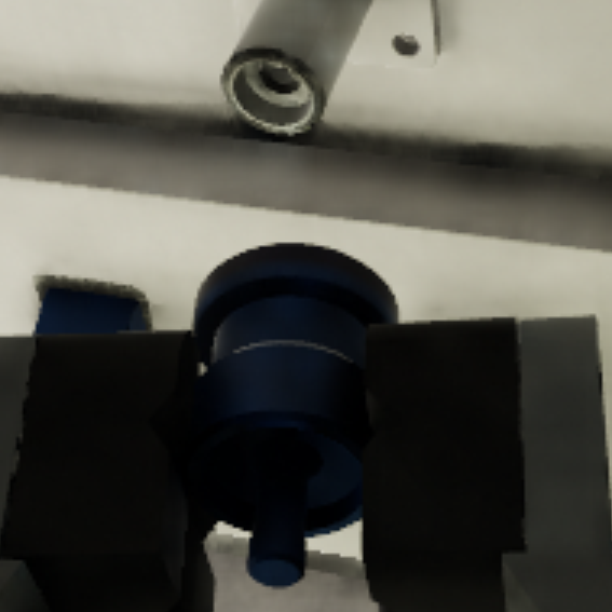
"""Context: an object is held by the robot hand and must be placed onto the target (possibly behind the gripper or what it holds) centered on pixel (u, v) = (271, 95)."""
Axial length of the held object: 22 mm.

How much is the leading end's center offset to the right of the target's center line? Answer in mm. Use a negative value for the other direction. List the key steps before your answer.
Leading end at [297, 310], target at [271, 95]
Gap along the axis ≈ 18.5 mm
Pushed straight on, it lands at [368, 139]
Its miss has a component of 106.5 px to the right
Scale that way ≈ 13.05 px/mm
Offset = 106.5 / 13.05 = 8.2 mm
Answer: 8.2
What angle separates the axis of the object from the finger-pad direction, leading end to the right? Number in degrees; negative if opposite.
0
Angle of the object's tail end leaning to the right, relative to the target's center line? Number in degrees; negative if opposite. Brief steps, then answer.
Leading end at [297, 310]
20 mm back along its center line: [277, 549]
If it were straight, that would be at [202, 538]
The difference has a component of 72.1 px to the right
At about 16.16 px/mm, that's 72.1 / 16.16 = 4.5 mm
Its tail end leans asin(4.5 / 20) = 13° that way, so its leading end points to the left
Answer: 13
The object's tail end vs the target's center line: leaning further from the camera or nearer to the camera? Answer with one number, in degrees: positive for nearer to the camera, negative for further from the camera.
4
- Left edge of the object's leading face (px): [199, 284]
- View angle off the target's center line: 44 deg
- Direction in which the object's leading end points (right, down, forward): [0.07, -0.67, 0.74]
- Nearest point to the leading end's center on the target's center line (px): [190, 261]
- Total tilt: 14 deg
